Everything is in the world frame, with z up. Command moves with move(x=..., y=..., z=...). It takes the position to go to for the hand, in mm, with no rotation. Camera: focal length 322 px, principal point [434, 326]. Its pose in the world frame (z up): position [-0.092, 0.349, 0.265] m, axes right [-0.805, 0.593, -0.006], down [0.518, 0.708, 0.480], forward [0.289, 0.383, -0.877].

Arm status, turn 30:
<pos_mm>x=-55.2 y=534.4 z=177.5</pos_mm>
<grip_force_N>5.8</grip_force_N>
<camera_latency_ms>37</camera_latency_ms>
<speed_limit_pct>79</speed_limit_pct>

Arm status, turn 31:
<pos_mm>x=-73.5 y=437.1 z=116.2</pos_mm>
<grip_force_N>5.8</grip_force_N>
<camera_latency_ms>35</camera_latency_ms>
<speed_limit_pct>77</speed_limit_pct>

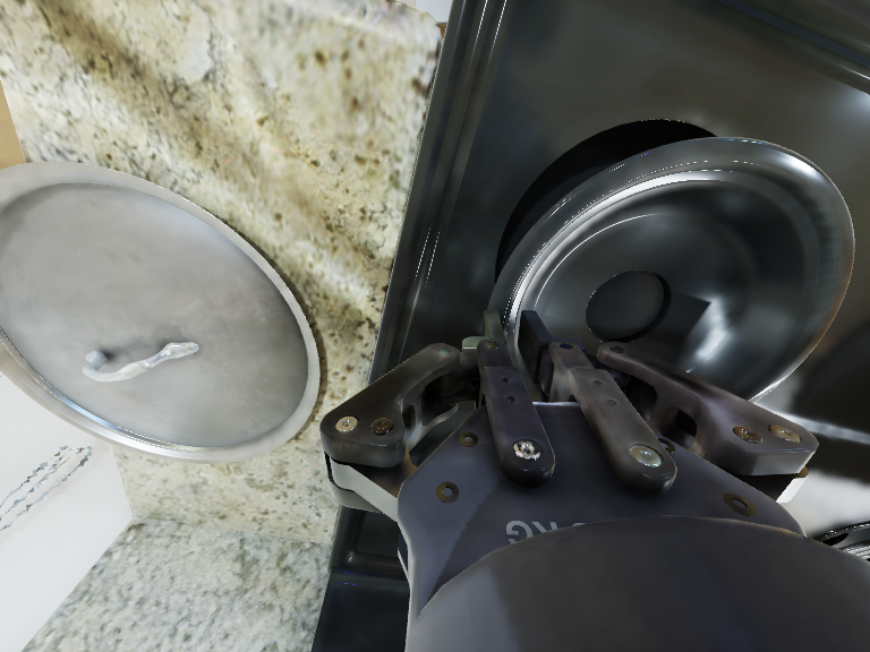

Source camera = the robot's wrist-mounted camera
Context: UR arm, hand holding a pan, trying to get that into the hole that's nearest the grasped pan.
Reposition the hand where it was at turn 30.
move(x=-55.2, y=534.4, z=177.5)
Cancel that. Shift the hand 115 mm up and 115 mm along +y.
move(x=-73.5, y=552.1, z=231.2)
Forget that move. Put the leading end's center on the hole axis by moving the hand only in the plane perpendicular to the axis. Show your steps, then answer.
Now at x=-73.5 y=437.1 z=116.2
Move by x=-13.7 y=-12.1 z=0.0
x: -73.5 - 13.7 = -87.2
y: 437.1 - 12.1 = 425.0
z: 116.2 + 0.0 = 116.2
Answer: move(x=-87.2, y=425.0, z=116.2)
